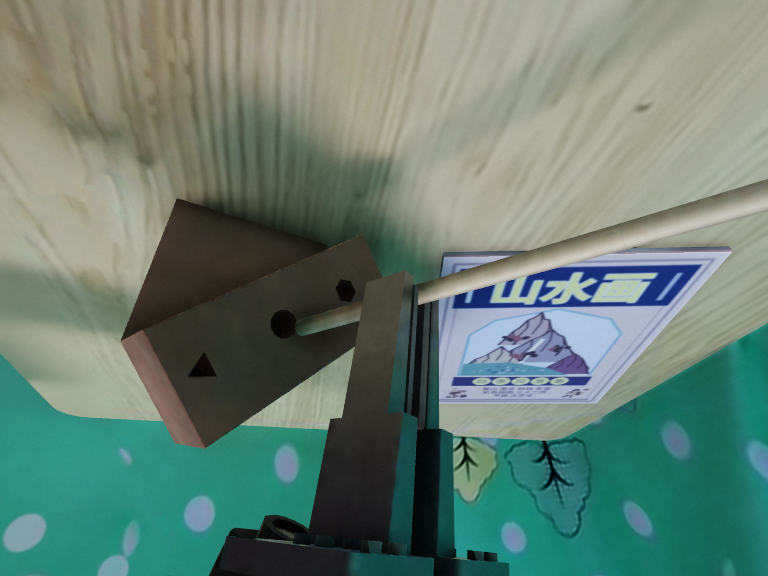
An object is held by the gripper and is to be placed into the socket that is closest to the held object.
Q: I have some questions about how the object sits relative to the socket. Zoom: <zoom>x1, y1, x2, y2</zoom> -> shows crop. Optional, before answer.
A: <zoom>250, 270, 380, 400</zoom>
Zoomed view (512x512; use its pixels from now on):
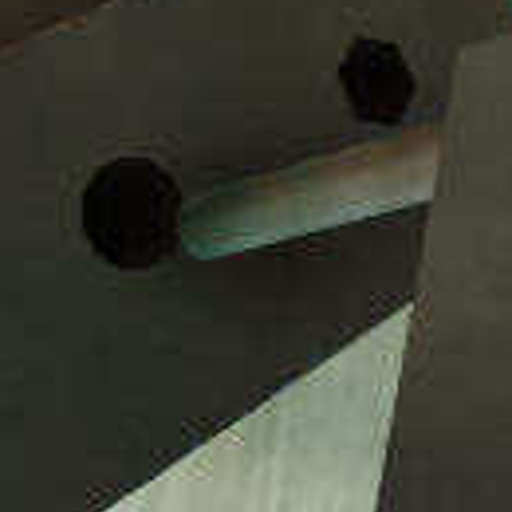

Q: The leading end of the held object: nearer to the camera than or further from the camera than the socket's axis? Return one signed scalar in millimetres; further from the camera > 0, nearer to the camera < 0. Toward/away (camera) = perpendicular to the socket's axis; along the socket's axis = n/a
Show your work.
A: Leading end at [196, 228], socket at [134, 213]
Gap along the axis ≈ 3.7 mm
Pushed straight in, it lands at [177, 233]
Its miss has a component of 36.1 px further from the camera
Scale that way ≈ 9.14 px/mm
Offset = 36.1 / 9.14 = 3.9 mm
Final answer: +3.9

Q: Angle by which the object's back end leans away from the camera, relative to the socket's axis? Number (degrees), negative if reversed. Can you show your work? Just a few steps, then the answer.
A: If it were straight, the object would be seen about 31° from end-on
It's seen about 44° from end-on
Its back end leans 44 - 31 = 13° further from the camera, so its leading end points nearer to the camera
Final answer: +13

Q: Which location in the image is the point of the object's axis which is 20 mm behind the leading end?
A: [349, 185]

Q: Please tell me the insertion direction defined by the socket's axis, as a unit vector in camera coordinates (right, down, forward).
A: [-0.65, 0.20, 0.73]

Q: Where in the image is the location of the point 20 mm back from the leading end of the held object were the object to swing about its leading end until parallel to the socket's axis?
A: [312, 197]
